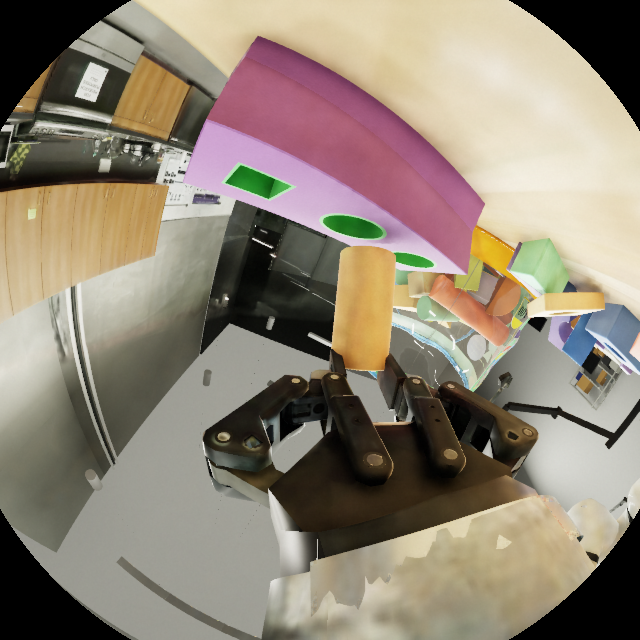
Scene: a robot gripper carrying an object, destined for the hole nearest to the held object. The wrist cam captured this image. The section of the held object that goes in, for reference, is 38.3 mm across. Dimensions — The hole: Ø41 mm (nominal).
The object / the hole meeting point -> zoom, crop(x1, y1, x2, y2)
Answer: crop(260, 170, 490, 400)
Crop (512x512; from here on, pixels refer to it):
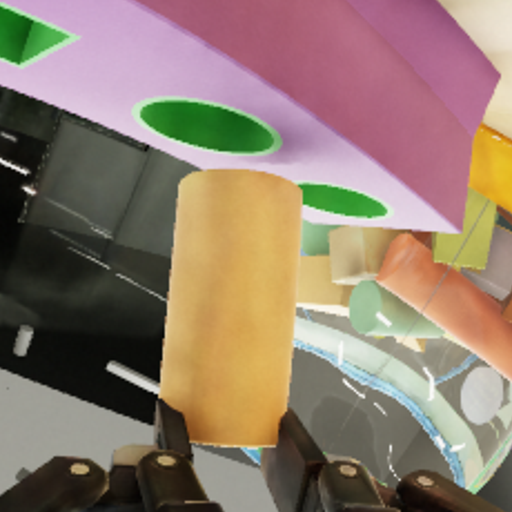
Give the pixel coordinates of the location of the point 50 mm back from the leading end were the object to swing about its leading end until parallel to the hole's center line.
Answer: (205, 347)
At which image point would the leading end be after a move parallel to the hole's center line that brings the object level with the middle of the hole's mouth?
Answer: (249, 145)
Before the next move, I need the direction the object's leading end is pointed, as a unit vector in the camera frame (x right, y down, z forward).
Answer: [0.09, -1.00, 0.03]
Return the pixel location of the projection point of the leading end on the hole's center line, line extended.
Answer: (196, 172)
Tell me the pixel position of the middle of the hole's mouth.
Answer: (206, 128)
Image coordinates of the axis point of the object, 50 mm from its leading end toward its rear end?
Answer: (229, 351)
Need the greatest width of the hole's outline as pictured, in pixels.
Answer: 137 px
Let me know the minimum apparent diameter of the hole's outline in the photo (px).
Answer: 44 px
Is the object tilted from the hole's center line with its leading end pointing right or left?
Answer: left
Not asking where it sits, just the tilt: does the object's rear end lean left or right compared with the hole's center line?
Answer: right
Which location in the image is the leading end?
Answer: (241, 187)
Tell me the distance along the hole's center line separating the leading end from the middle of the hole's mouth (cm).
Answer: 1.4 cm
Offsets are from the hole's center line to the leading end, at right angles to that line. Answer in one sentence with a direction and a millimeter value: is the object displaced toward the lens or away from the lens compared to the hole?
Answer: It is displaced 7 mm away from the lens.
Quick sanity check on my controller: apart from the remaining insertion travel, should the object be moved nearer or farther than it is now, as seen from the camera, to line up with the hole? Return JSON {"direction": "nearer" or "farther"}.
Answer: {"direction": "nearer"}
